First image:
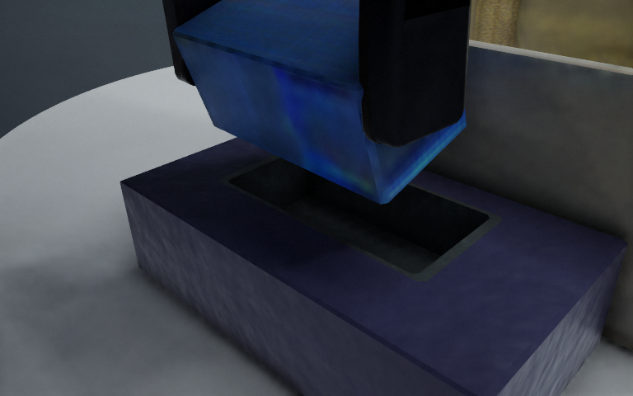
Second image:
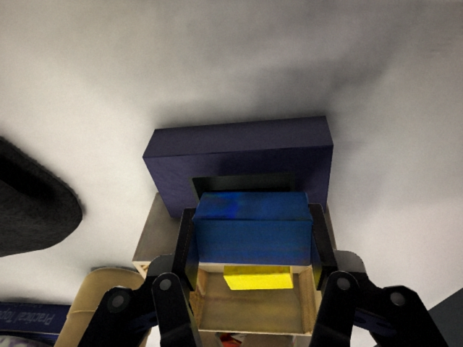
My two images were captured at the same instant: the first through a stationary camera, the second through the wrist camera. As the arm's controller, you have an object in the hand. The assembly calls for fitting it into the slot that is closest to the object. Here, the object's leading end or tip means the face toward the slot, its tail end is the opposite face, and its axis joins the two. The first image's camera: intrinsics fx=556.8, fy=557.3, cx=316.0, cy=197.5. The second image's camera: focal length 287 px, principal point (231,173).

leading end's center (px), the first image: (328,126)
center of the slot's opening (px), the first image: (349,197)
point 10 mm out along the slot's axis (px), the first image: (350,160)
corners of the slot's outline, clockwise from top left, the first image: (225,180), (306,146), (493,216), (416,275)
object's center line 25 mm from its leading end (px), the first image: (301,31)
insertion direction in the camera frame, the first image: [0.03, 0.87, 0.49]
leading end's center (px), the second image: (254,212)
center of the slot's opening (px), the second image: (242,192)
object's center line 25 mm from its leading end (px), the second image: (252,239)
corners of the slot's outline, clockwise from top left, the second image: (191,177), (291,172), (291,205), (201,208)
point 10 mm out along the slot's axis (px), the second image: (242,204)
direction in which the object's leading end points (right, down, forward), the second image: [0.13, -0.43, 0.89]
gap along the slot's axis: 16.1 mm
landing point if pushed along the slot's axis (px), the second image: (255,192)
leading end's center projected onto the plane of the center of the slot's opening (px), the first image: (329,186)

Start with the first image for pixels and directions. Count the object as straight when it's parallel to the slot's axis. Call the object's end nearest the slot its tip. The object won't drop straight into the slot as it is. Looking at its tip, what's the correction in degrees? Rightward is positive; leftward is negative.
-12°

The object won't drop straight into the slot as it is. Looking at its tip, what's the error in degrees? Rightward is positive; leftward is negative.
+12°

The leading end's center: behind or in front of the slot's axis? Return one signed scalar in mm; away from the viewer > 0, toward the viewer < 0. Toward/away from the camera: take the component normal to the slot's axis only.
6.1

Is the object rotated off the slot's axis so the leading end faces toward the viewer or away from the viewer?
away

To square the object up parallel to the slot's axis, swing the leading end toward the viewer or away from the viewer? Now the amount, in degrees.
toward, 14°

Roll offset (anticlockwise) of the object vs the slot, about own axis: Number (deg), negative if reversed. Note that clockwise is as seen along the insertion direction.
-2

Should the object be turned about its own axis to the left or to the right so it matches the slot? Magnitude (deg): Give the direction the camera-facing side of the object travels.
right, 2°
